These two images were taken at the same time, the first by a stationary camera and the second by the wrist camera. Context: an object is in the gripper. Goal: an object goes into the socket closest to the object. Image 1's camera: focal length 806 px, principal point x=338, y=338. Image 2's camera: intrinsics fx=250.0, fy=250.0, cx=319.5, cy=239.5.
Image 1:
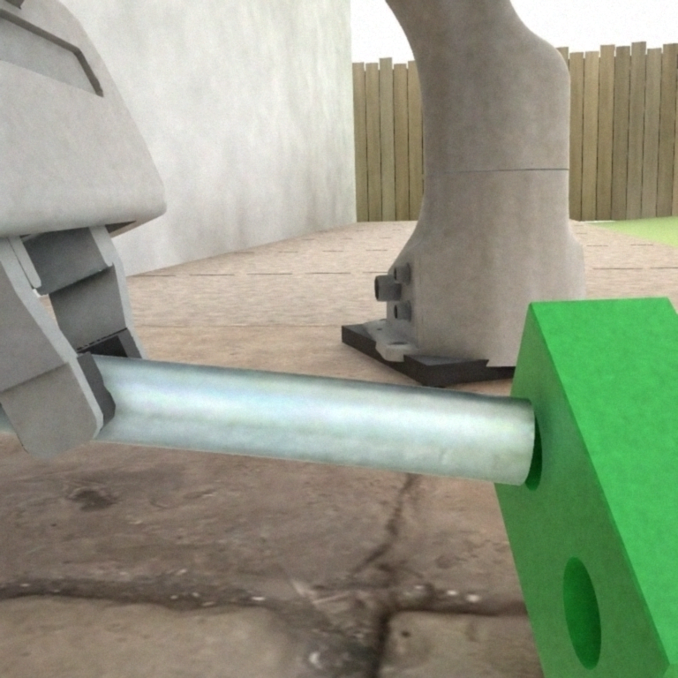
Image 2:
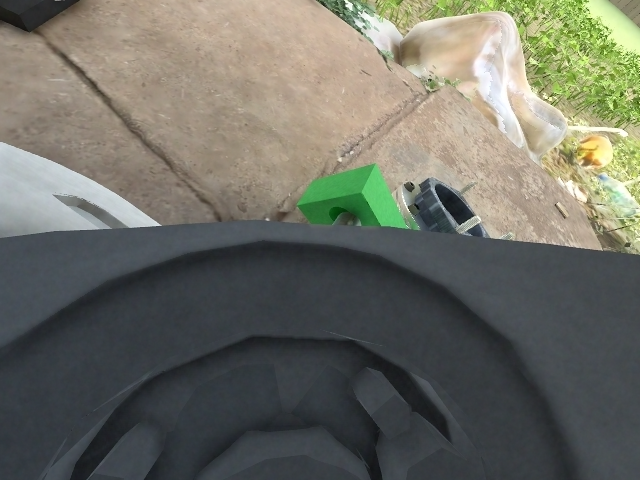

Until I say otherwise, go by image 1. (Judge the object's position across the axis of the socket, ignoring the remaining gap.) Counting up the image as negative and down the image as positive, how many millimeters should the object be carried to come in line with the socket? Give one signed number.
+1.1 mm

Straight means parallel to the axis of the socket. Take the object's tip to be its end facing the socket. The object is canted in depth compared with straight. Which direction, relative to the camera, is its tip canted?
Toward the camera

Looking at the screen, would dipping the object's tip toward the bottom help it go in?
No

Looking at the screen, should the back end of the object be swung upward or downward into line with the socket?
downward

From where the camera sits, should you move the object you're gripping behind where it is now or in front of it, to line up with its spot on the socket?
Behind
